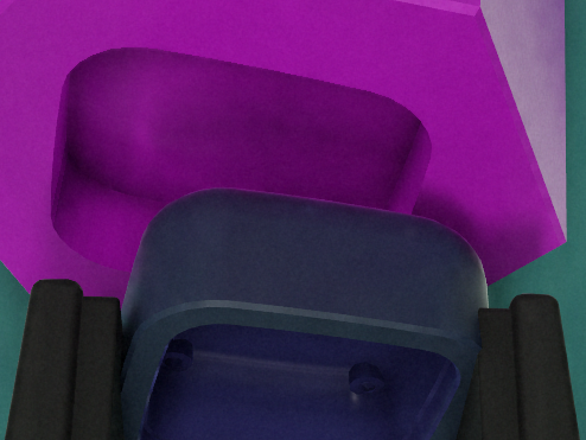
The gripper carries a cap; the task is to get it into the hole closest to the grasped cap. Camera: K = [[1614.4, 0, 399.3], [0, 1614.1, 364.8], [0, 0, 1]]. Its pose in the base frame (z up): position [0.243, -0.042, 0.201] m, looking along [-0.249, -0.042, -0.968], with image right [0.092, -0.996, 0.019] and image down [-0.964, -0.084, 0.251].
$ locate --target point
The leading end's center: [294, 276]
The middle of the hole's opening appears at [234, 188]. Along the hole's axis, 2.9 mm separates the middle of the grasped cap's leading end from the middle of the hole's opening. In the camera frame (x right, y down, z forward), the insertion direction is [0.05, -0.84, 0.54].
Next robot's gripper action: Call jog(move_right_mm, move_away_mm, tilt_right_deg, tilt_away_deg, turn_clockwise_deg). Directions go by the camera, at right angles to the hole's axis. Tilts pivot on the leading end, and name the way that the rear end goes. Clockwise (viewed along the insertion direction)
jog(-6.4, -8.4, -5, 1, -3)

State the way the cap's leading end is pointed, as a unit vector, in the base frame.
[0.67, 0.08, -0.74]

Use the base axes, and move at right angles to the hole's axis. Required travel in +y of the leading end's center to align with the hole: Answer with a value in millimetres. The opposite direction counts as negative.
5.9

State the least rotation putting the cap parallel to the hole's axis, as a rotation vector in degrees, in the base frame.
[-3, -1, -3]

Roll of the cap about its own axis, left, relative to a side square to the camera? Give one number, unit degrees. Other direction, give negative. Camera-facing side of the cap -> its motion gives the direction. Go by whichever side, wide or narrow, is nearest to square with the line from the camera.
-12
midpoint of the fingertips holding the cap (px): [293, 360]
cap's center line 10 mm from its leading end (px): [293, 365]
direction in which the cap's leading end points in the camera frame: [-0.03, -0.84, 0.54]
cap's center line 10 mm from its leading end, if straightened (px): [284, 366]
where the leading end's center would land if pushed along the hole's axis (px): [296, 251]
